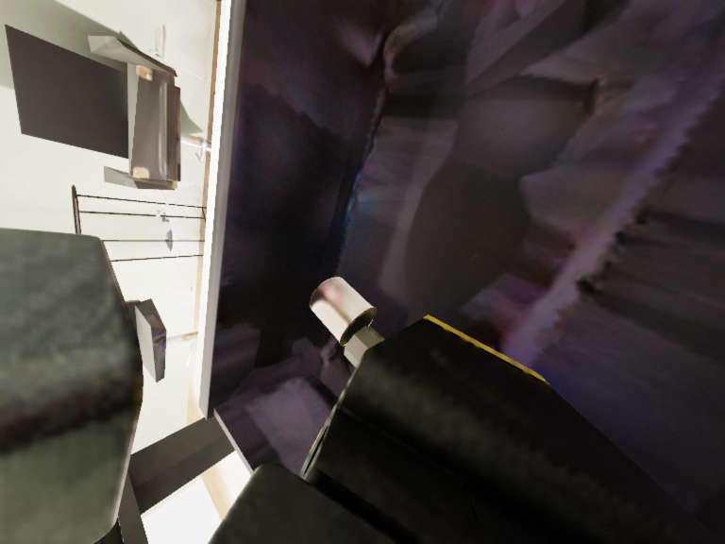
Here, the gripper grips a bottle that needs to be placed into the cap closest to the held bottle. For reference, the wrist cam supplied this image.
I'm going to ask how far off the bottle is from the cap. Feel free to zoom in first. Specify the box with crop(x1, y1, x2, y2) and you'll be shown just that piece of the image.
crop(300, 280, 400, 380)
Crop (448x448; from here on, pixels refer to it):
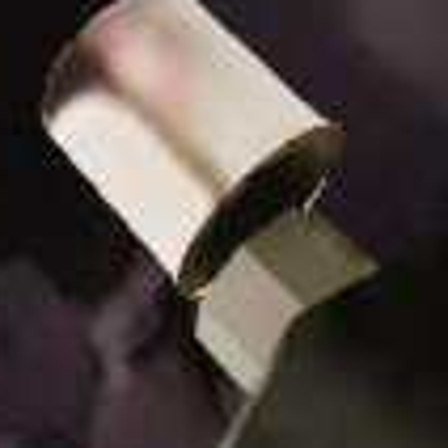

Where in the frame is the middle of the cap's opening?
(264, 210)

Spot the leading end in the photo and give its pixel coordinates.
(257, 271)

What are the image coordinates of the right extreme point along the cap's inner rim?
(328, 145)

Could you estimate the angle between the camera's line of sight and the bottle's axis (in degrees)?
69°

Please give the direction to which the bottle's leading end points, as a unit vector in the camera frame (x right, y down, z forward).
[-0.68, -0.52, 0.51]

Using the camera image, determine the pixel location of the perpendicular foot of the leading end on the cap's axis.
(287, 234)

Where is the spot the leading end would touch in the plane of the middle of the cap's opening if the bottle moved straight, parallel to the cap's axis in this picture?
(234, 247)

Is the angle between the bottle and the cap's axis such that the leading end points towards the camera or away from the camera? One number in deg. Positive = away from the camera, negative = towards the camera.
5

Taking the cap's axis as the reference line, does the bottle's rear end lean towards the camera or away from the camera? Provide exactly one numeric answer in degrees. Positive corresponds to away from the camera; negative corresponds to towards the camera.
-5

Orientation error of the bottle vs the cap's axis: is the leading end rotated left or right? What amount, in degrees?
Left, 2°

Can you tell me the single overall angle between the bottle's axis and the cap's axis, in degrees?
5°
